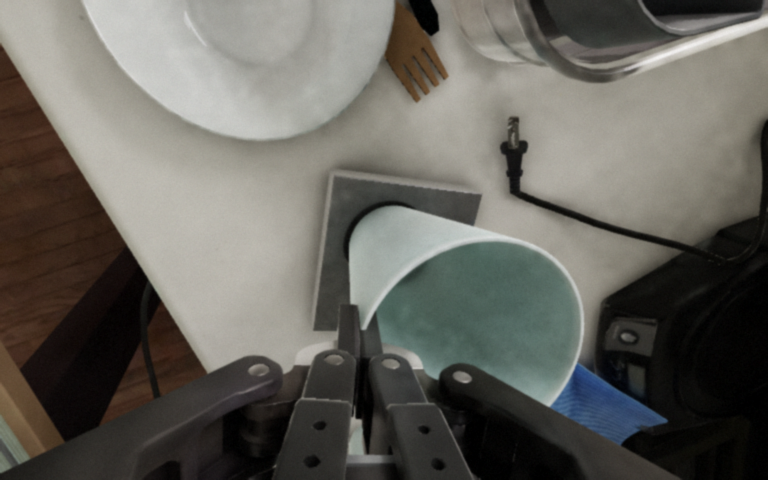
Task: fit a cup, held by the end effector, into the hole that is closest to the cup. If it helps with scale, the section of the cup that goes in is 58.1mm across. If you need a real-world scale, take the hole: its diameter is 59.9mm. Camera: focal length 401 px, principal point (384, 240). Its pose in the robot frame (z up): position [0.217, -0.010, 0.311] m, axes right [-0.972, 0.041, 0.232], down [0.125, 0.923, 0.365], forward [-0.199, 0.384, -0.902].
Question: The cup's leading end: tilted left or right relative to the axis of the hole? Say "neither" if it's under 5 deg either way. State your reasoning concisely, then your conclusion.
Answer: Leading end at (390, 246)
50 mm back along its center line: (412, 274)
If it were straight, that would be at (413, 281)
The difference has a component of 0.9 px left
At about 1.76 px/mm, that's 0.9 / 1.76 = 0.5 mm
Its tail end leans asin(0.5 / 50) = 1° that way, so its leading end points right
=> neither

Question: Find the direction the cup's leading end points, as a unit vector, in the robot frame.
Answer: [-0.01, 0.08, -1.00]

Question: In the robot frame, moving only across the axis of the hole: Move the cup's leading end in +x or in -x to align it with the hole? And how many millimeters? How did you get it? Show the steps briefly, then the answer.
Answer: Move right ≈ -0.9 mm, along [-1.00, 0.04, 0.00]
Move down in the image ≈ -0.3 mm, along [0.04, 1.00, 0.00]
x: -0.9 × -1.0 + -0.3 × 0.04 = 0.9 mm
=> +x, 0.9 mm

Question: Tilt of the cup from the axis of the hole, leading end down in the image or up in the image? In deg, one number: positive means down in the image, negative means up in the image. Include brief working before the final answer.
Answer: Leading end at (390, 246)
50 mm back along its center line: (412, 274)
If it were straight, that would be at (413, 281)
The difference has a component of 6.8 px up in the image
At about 1.63 px/mm, that's 6.8 / 1.63 = 4.2 mm
Its tail end leans asin(4.2 / 50) = 5° that way, so its leading end points down in the image
=> 5

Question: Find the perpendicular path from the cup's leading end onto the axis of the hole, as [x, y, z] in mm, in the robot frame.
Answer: [0.9, -0.3, 0.0]

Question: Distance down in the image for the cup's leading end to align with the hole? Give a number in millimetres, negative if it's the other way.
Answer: -0.3

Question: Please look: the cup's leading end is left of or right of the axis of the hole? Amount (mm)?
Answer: right, 0.9 mm

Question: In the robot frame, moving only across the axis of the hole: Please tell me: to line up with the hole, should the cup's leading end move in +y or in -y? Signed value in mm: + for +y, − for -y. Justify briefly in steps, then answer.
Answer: Move right ≈ -0.9 mm, along [-1.00, 0.04, 0.00]
Move down in the image ≈ -0.3 mm, along [0.04, 1.00, 0.00]
y: -0.9 × 0.04 + -0.3 × 1.0 = -0.3 mm
=> -0.3
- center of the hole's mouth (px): (387, 244)
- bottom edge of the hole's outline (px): (387, 283)
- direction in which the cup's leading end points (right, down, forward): [-0.22, -0.29, 0.93]
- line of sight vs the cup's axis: 23 deg
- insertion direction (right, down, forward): [-0.23, -0.36, 0.90]
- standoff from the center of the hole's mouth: 3.7 mm
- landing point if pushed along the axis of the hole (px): (389, 244)
